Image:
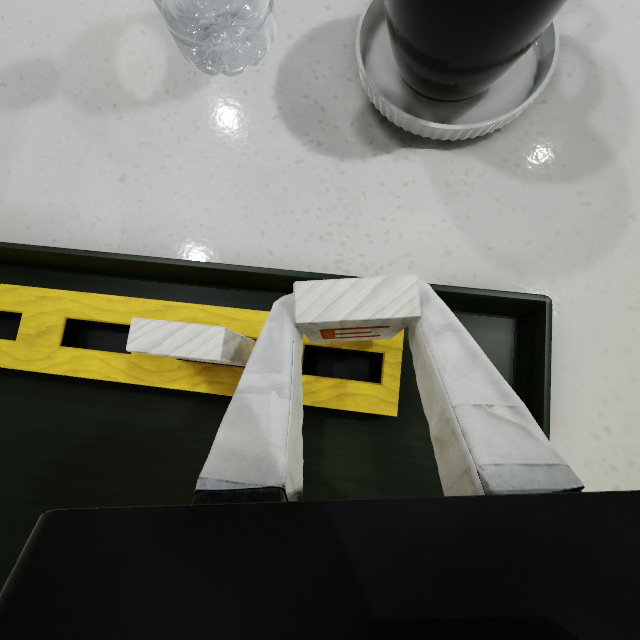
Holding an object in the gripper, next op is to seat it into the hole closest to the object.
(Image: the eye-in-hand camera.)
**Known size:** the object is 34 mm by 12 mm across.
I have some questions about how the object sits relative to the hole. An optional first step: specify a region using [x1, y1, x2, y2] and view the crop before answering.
[290, 230, 460, 400]
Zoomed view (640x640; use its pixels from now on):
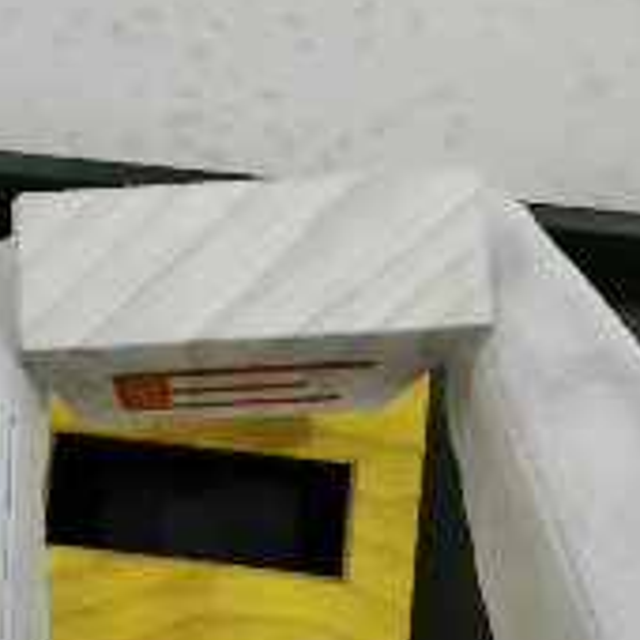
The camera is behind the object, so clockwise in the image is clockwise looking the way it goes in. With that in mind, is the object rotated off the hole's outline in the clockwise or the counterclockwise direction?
It's rotated off in the counterclockwise direction.
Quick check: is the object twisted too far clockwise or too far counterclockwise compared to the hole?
counterclockwise
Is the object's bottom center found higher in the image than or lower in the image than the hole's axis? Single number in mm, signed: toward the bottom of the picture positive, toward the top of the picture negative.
-14.6
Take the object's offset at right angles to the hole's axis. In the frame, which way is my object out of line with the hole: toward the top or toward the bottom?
top
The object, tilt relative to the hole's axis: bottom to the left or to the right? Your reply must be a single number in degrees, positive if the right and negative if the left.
-1
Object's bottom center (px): (227, 364)
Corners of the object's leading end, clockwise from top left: (72, 319), (377, 302), (385, 410), (77, 426)
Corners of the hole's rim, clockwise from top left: (52, 426), (355, 459), (344, 581), (37, 545)
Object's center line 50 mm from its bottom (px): (246, 275)
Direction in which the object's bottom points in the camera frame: [0.05, 0.15, 0.99]
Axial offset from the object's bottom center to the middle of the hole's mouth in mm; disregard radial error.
Can't tell exactly when looking along the axis: about 7 to 24 mm. A look from the side would help.
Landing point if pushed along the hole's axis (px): (225, 380)
